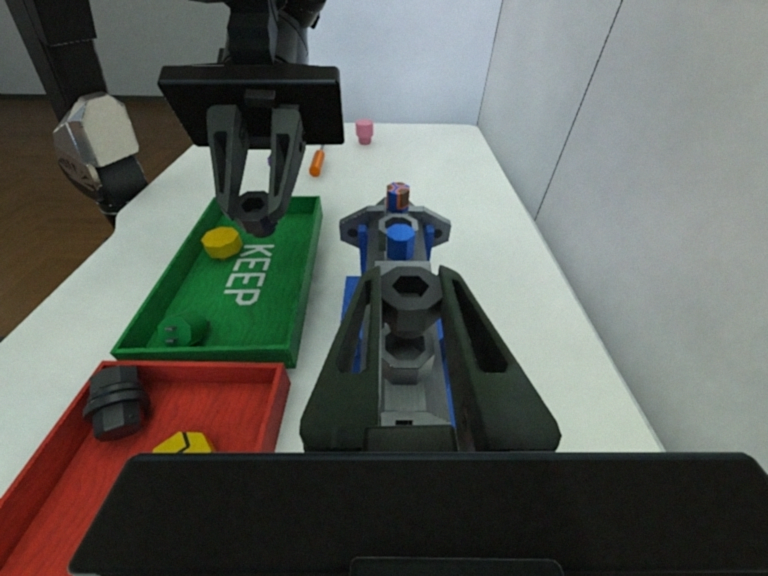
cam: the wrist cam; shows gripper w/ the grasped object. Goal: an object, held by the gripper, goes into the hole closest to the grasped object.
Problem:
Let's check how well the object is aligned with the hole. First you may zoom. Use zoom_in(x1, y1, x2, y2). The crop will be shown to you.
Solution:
zoom_in(370, 260, 490, 380)
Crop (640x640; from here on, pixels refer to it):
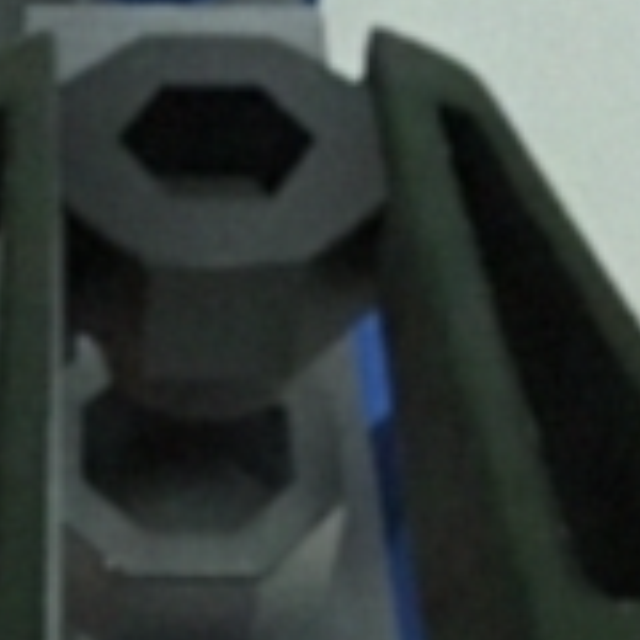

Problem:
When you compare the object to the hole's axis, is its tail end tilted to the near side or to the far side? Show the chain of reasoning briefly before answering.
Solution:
If it were straight, the object would be seen about 39° from end-on
It's seen about 43° from end-on
Its tail end leans 43 - 39 = 4° to the far side, so its leading end points to the near side
Answer: far side

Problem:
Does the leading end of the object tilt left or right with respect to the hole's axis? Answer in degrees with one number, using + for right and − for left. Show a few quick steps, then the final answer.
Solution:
Leading end at (201, 340)
20 mm back along its center line: (215, 149)
If it were straight, that would be at (219, 162)
The difference has a component of 4.8 px left
At about 14.16 px/mm, that's 4.8 / 14.16 = 0.3 mm
Its tail end leans asin(0.3 / 20) = 1° that way, so its leading end points right
Answer: 1

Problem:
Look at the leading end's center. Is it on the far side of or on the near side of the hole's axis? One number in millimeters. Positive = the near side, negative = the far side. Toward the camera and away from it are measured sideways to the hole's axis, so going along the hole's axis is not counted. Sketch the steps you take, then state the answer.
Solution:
Leading end at (201, 340), hole at (186, 442)
Gap along the axis ≈ 13.5 mm
Pushed straight in, it lands at (191, 440)
Its miss has a component of 2.4 px to the far side
Scale that way ≈ 9.77 px/mm
Offset = 2.4 / 9.77 = 0.2 mm
Answer: -0.2

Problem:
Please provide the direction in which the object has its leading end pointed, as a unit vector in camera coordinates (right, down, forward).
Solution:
[0.00, 0.75, 0.66]

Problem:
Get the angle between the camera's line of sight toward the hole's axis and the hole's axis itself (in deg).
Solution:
35
